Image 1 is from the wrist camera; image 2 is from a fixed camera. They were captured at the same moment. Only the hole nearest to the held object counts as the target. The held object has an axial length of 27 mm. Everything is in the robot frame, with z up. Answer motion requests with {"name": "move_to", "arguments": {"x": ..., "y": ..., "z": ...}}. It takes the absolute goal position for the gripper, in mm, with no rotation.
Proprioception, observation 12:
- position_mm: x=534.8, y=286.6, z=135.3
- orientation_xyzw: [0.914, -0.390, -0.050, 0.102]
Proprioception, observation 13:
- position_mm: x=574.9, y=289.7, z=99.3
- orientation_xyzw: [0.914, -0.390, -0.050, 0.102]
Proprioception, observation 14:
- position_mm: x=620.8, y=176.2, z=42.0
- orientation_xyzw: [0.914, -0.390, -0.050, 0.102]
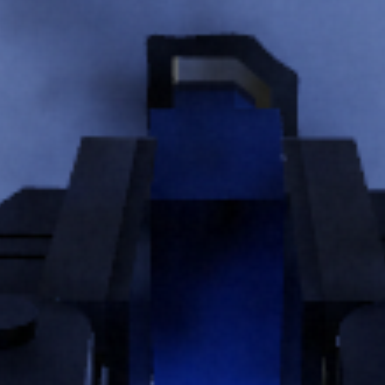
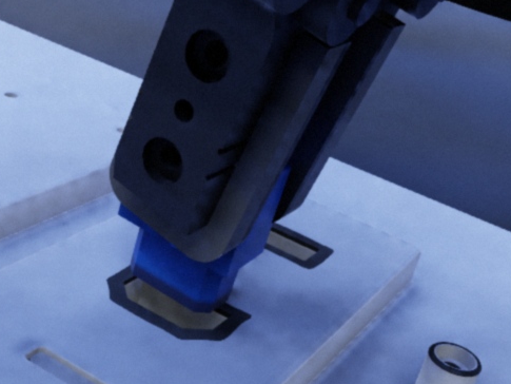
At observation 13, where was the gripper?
x=574.9, y=289.7, z=99.3
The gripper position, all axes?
x=620.8, y=176.2, z=42.0
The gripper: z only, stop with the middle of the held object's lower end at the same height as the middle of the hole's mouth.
{"name": "move_to", "arguments": {"x": 620.8, "y": 176.2, "z": 38.8}}
